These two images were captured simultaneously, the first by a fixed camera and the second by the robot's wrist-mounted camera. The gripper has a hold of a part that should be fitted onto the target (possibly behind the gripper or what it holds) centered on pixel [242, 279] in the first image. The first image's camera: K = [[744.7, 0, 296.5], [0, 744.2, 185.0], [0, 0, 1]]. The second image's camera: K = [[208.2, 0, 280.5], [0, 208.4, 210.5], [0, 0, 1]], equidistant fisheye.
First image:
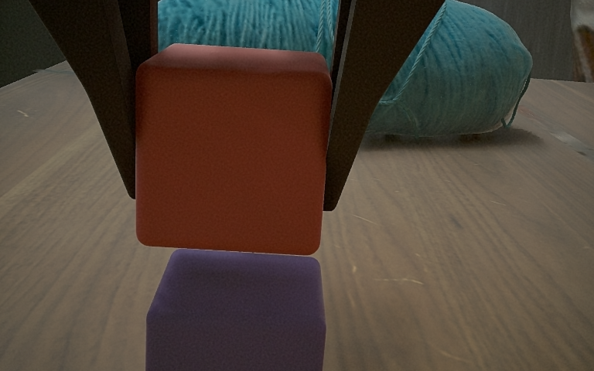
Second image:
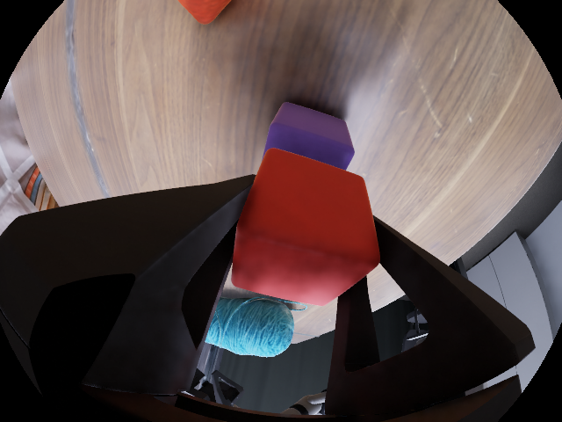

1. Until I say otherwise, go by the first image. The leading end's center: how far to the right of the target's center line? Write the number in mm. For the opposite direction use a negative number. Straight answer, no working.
-3
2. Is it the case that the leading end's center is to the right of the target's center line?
No
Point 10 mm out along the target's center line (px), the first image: x=244, y=242
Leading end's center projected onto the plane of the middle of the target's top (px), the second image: x=305, y=177
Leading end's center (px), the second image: x=303, y=195
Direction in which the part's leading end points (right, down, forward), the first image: [-0.06, 0.96, 0.29]
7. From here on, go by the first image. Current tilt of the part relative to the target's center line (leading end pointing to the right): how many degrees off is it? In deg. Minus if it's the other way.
+1
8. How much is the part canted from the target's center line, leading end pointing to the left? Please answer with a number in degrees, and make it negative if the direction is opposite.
-1
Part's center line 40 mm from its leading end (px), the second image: x=294, y=276
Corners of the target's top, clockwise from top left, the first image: x=174, y=245, x=318, y=254, x=325, y=321, x=147, y=310
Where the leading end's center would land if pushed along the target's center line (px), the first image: x=231, y=275
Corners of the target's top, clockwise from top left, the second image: x=270, y=124, x=356, y=152, x=324, y=210, x=256, y=190
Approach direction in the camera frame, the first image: [-0.07, 0.95, 0.29]
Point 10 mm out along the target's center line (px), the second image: x=299, y=185
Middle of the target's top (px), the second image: x=301, y=172
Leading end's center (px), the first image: x=234, y=223
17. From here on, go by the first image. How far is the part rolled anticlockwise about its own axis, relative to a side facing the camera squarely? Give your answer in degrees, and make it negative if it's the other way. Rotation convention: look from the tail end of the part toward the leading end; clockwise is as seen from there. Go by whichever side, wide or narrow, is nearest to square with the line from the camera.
-4
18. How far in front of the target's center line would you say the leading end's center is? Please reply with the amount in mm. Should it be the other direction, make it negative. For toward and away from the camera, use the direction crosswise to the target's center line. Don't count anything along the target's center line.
-2
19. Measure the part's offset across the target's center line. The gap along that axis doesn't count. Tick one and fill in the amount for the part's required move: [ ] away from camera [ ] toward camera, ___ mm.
Toward camera, 2 mm
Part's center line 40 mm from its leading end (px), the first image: x=240, y=63
